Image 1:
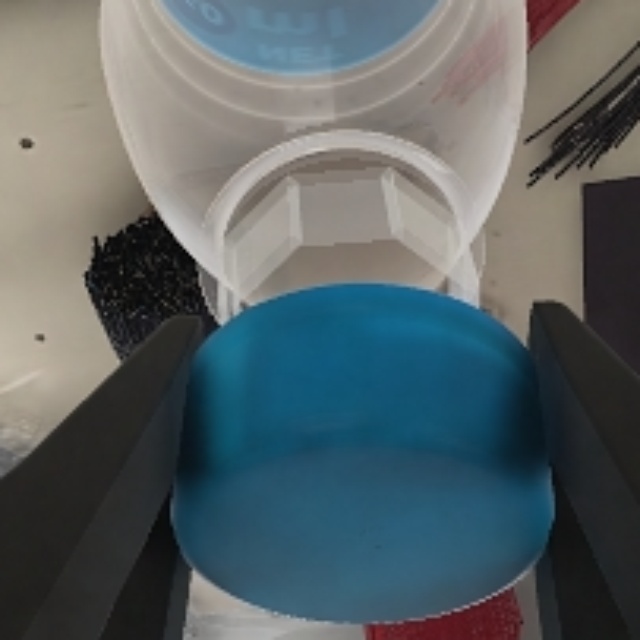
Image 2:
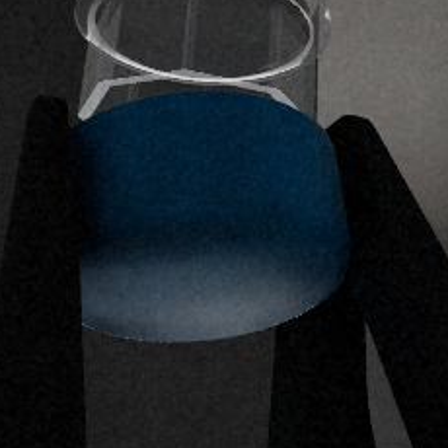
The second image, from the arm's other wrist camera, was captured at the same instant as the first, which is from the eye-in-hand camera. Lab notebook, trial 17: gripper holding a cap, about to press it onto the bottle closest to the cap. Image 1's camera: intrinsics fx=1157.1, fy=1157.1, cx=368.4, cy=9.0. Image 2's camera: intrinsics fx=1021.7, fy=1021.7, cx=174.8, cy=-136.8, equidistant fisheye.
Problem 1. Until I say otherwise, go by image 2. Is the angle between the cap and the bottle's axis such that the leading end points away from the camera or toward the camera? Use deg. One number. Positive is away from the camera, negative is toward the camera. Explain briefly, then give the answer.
If it were straight, the cap would be seen about 69° from end-on
It's seen about 58° from end-on
Its rear end leans 69 - 58 = 11° toward the camera, so its leading end points away from the camera
Answer: +11

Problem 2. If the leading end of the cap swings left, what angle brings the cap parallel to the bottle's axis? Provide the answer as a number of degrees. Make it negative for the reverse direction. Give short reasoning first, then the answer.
Leading end at [188, 174]
10 mm back along its center line: [195, 253]
If it were straight, that would be at [180, 259]
The difference has a component of 14.5 px right
At about 9.44 px/mm, that's 14.5 / 9.44 = 1.5 mm
Its rear end leans asin(1.5 / 10) = 9° that way, so its leading end points left
Answer: -9
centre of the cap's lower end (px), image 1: [362, 393]
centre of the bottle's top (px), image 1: [351, 338]
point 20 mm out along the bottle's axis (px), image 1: [371, 500]
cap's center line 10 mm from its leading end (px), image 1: [362, 494]
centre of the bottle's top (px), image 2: [194, 122]
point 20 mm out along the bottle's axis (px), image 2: [179, 289]
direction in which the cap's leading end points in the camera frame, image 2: [-0.07, -0.65, 0.75]
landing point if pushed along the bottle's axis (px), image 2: [193, 119]
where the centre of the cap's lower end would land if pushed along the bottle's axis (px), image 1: [356, 343]

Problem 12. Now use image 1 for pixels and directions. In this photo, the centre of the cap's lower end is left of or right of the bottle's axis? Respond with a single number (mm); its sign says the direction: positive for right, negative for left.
+0.4
